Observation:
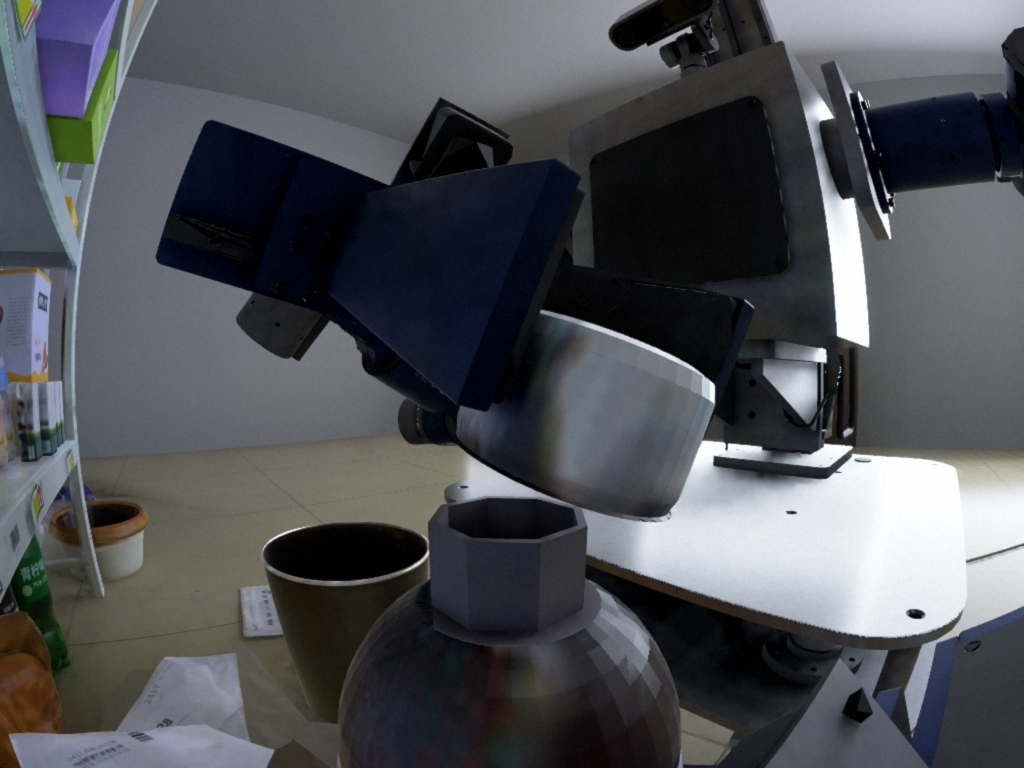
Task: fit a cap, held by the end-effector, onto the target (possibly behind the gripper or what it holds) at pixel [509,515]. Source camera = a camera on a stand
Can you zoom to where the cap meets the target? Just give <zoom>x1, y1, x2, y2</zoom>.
<zoom>340, 130, 950, 740</zoom>
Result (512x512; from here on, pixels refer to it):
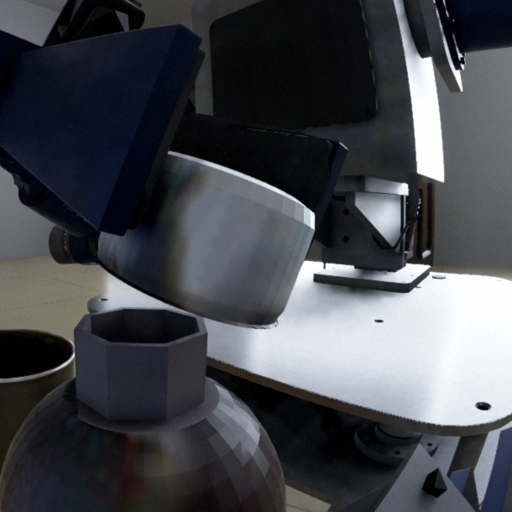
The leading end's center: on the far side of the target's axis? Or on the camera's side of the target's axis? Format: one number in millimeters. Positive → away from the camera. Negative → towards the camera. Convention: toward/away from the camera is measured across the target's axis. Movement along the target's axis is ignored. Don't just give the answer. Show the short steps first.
Leading end at (187, 285), target at (142, 323)
Gap along the axis ≈ 9.8 mm
Pushed straight on, it lands at (186, 342)
Its miss has a component of 19.2 px towards the camera
Scale that way ≈ 1.76 px/mm
Offset = 19.2 / 1.76 = 10.9 mm
Answer: -10.9
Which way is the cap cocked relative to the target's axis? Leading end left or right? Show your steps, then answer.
Leading end at (187, 285)
10 mm back along its center line: (209, 228)
If it were straight, that would be at (187, 224)
The difference has a component of 21.6 px right
At about 6.2 px/mm, that's 21.6 / 6.2 = 3.5 mm
Its tail end leans asin(3.5 / 10) = 20° that way, so its leading end points left
Answer: left
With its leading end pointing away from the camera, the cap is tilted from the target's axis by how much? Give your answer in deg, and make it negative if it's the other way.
1
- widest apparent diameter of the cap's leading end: 197 px
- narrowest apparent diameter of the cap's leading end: 39 px
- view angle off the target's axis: 72°
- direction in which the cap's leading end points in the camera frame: [-0.34, 0.94, 0.05]
